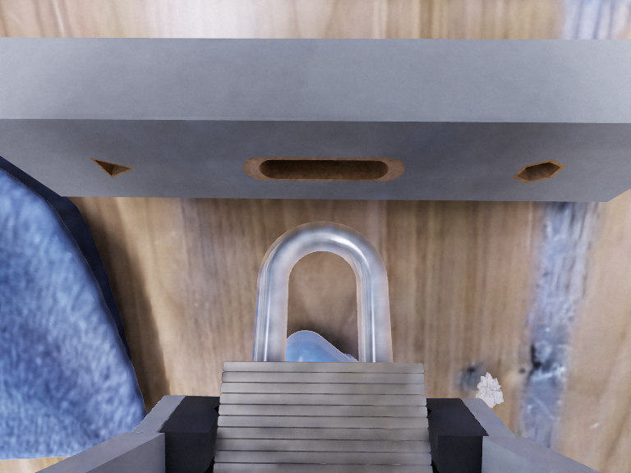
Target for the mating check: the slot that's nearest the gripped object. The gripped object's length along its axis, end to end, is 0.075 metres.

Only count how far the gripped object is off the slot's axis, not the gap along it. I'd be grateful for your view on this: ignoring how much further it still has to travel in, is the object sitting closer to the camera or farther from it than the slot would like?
farther

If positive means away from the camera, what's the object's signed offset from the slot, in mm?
+3 mm

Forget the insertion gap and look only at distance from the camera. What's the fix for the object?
Move it toward the camera.
